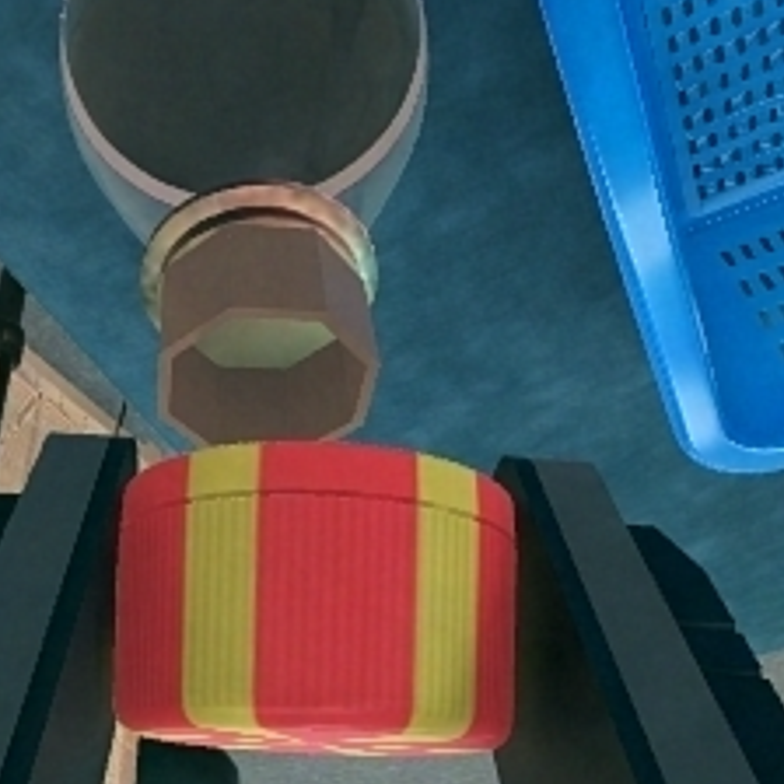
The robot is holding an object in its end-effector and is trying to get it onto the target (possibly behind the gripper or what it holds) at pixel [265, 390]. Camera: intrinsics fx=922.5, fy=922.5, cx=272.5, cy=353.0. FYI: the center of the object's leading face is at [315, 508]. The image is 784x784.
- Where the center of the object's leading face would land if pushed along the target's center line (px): [294, 302]
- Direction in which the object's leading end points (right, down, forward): [0.04, -0.90, 0.44]
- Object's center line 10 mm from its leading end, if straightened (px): [327, 616]
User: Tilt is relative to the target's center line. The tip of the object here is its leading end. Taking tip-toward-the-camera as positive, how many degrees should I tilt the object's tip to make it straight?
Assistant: -20 degrees
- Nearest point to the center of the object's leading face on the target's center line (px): [278, 594]
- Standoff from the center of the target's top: 26 mm
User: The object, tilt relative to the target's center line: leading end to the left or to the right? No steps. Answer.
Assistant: Right
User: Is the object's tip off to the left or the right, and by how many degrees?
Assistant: The right, 7°
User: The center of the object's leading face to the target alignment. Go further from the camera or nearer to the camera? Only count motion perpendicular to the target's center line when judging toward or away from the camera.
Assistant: Further
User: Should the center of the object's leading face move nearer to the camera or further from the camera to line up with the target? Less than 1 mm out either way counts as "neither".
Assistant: Further
